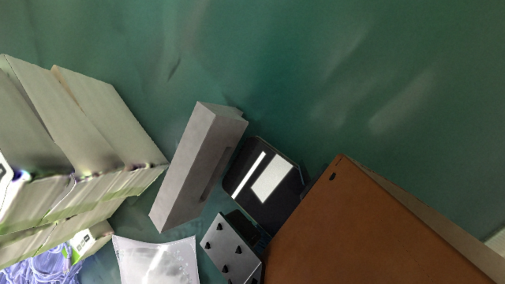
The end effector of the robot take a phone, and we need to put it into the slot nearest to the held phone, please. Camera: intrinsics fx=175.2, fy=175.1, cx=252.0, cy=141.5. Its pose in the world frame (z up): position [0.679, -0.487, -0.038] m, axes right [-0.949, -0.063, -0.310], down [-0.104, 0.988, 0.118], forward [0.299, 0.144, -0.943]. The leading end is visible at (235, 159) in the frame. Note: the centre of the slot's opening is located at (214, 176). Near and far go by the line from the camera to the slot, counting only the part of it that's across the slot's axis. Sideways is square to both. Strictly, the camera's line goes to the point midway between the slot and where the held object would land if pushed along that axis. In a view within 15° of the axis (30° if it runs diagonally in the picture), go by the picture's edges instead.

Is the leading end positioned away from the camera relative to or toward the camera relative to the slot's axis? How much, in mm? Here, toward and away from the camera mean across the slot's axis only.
Hard to tell from this view: somewhere between 2 mm toward and 8 mm away. I'd look again from closer, or from another side.

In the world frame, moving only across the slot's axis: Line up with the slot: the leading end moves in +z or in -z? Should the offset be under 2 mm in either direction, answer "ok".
+z

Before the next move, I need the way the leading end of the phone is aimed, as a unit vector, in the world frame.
[0.87, -0.45, -0.21]

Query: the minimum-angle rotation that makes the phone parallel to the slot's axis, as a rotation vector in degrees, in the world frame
[2, 3, 1]

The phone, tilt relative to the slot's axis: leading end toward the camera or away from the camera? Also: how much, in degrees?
3.6° toward

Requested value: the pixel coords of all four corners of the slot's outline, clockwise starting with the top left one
(226, 146), (233, 146), (204, 201), (197, 204)

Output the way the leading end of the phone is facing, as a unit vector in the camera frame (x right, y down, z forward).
[-0.73, -0.56, 0.40]

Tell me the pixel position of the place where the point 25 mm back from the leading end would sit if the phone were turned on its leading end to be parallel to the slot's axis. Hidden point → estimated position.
(250, 172)

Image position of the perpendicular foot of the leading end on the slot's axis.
(216, 177)

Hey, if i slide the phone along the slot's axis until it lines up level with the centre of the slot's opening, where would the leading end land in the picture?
(234, 158)
